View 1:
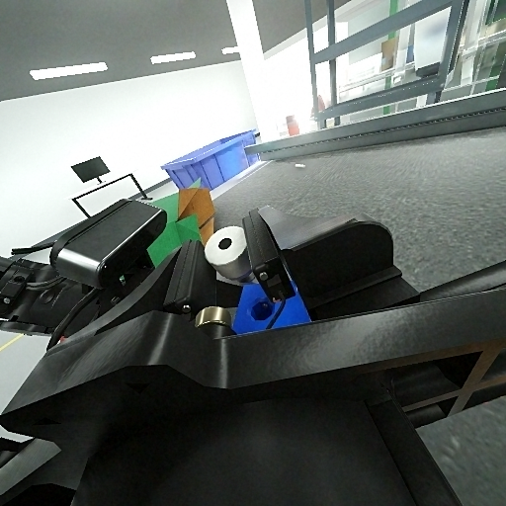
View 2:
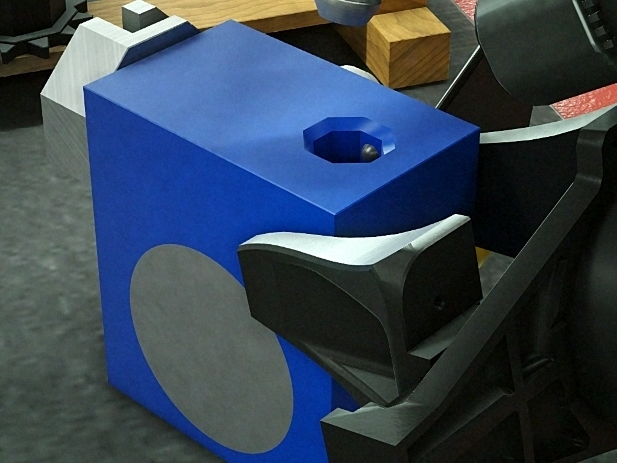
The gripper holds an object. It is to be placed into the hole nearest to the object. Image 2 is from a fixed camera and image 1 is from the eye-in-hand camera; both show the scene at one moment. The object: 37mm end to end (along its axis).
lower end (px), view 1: (248, 275)
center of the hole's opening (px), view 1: (260, 308)
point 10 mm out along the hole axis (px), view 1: (256, 300)
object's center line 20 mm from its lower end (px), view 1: (237, 260)
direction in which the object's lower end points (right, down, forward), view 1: [0.32, 0.56, 0.77]
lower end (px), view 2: (342, 19)
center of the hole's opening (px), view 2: (349, 139)
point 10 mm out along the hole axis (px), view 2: (349, 103)
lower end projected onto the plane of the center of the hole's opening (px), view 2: (340, 143)
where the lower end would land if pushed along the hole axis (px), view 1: (261, 306)

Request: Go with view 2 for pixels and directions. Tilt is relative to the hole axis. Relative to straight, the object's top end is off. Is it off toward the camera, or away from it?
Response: away

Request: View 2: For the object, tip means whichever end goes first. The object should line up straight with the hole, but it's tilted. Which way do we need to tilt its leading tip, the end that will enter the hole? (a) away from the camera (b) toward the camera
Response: a

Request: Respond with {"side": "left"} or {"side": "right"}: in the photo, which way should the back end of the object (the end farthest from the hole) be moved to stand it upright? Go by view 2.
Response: {"side": "left"}

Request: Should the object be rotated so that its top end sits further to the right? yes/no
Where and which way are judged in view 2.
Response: no

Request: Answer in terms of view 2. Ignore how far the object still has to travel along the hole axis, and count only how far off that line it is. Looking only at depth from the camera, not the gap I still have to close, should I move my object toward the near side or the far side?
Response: Toward the far side.

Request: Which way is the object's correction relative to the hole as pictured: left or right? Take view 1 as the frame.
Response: Left

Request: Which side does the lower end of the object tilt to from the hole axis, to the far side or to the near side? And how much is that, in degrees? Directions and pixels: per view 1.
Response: 16° to the far side

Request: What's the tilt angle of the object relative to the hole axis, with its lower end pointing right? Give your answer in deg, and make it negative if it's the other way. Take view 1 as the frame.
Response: 7

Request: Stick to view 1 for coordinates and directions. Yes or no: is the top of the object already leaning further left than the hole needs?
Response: yes
